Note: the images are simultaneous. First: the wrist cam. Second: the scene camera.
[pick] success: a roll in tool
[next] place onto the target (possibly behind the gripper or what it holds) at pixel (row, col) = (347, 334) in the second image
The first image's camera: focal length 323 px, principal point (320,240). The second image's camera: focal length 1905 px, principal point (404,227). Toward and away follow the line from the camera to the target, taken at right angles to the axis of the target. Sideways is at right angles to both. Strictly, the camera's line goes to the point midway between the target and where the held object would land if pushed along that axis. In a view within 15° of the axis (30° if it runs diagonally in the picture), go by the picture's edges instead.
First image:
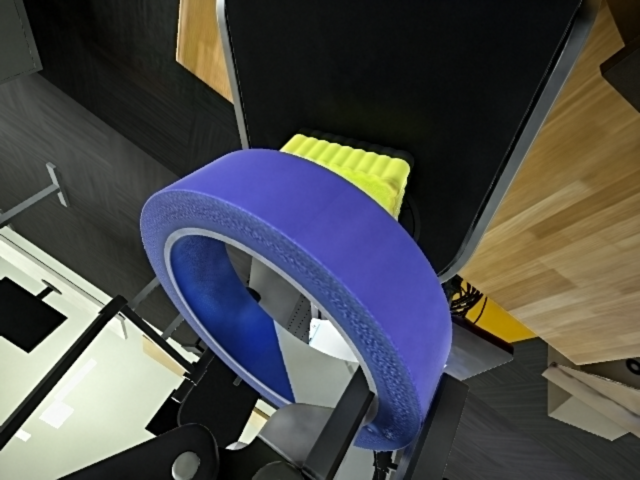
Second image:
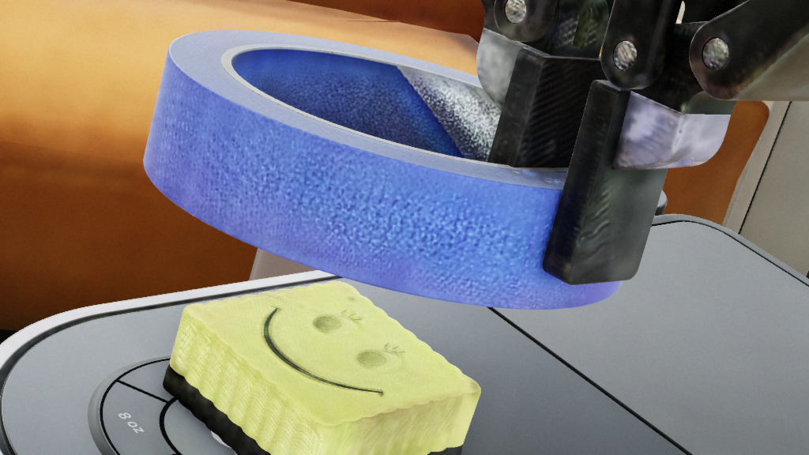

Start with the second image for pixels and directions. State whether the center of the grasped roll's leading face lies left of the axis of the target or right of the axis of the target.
Right
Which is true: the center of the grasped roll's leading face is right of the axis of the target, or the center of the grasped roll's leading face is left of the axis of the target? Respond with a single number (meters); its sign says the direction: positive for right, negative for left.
+0.0020
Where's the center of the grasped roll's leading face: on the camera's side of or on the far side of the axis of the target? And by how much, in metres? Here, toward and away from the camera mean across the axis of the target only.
Camera's side, 0.0051 m
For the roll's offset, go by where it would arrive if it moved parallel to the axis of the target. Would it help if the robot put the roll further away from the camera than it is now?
Yes
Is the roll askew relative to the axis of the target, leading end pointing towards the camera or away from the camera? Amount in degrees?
Towards, 8 deg
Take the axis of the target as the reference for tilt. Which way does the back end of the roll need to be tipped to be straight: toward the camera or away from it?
The back end needs to be tipped toward the camera.
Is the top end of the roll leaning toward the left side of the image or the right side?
Left side
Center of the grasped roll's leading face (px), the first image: (303,286)
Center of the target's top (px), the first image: (332,214)
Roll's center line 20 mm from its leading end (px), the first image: (267,327)
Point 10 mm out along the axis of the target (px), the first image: (322,229)
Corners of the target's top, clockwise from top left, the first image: (274,148), (402,182), (382,271), (285,236)
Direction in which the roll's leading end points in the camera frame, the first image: [0.54, -0.56, 0.63]
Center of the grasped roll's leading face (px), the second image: (384,214)
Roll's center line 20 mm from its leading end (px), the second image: (408,123)
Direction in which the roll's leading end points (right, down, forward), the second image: [-0.25, 0.93, 0.27]
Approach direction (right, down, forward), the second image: [-0.27, 0.87, 0.40]
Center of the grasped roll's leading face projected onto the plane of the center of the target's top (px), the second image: (340,361)
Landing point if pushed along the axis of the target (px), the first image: (342,222)
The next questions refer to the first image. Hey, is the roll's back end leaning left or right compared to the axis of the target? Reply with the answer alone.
Left
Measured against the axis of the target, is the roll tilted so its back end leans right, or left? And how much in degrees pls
Left, 8 deg
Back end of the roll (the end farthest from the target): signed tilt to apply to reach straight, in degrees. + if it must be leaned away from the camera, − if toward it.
2°
